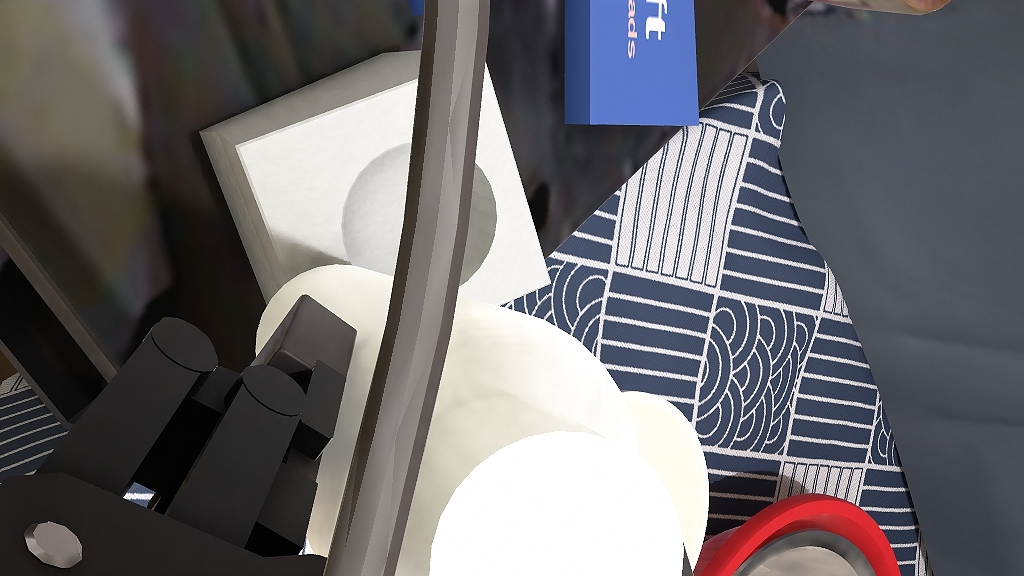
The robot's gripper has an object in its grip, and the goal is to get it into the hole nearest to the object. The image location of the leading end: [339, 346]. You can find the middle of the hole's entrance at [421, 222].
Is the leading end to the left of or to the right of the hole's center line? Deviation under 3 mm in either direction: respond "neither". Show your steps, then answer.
Leading end at [339, 346], hole at [421, 222]
Gap along the axis ≈ 9.2 mm
Pushed straight in, it lands at [330, 336]
Its miss has a component of 94.2 px left
Scale that way ≈ 3.68 px/mm
Offset = 94.2 / 3.68 = 25.6 mm
=> left

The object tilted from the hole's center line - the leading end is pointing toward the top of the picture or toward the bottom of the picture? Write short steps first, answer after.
Leading end at [339, 346]
50 mm back along its center line: [361, 368]
If it were straight, that would be at [395, 410]
The difference has a component of 43.6 px toward the top of the picture
At about 4.35 px/mm, that's 43.6 / 4.35 = 10.0 mm
Its tail end leans asin(10.0 / 50) = 12° that way, so its leading end points toward the bottom of the picture
=> down

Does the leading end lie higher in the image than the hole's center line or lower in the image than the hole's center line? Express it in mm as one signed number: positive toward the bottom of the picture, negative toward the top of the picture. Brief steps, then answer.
Leading end at [339, 346], hole at [421, 222]
Gap along the axis ≈ 9.2 mm
Pushed straight in, it lands at [330, 336]
Its miss has a component of 105.2 px toward the bottom of the picture
Scale that way ≈ 3.67 px/mm
Offset = 105.2 / 3.67 = 28.7 mm
=> +28.7

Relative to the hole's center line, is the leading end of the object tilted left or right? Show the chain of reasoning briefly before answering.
Leading end at [339, 346]
50 mm back along its center line: [361, 368]
If it were straight, that would be at [395, 410]
The difference has a component of 30.6 px left
At about 4.48 px/mm, that's 30.6 / 4.48 = 6.8 mm
Its tail end leans asin(6.8 / 50) = 8° that way, so its leading end points right
=> right
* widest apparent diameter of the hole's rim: 162 px
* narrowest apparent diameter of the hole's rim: 151 px
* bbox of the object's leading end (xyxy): [255, 264, 419, 427]
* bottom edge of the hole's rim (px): [422, 300]
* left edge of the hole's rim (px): [341, 228]
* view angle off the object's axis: 8°
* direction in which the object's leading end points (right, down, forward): [-0.24, -0.05, 0.97]
